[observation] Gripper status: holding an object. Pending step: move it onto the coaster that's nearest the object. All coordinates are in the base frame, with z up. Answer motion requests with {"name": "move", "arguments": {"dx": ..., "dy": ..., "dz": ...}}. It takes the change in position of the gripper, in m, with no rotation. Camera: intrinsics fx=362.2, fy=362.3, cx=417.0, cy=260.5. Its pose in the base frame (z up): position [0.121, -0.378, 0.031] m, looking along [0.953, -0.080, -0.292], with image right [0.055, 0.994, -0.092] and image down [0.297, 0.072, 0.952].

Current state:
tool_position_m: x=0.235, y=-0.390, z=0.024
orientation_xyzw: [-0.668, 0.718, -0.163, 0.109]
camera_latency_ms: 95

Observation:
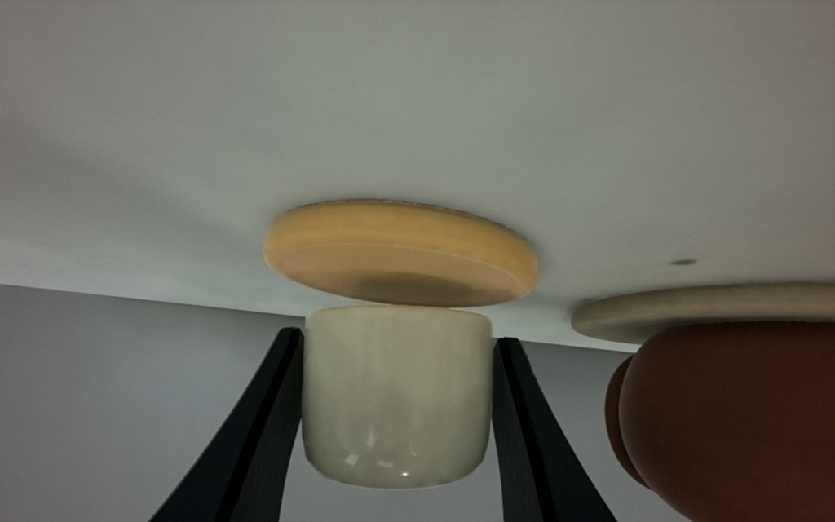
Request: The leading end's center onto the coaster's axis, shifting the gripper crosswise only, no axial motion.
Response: {"name": "move", "arguments": {"dx": -0.012, "dy": 0.000, "dz": 0.000}}

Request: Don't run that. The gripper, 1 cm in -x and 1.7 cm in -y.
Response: {"name": "move", "arguments": {"dx": -0.010, "dy": -0.017, "dz": 0.000}}
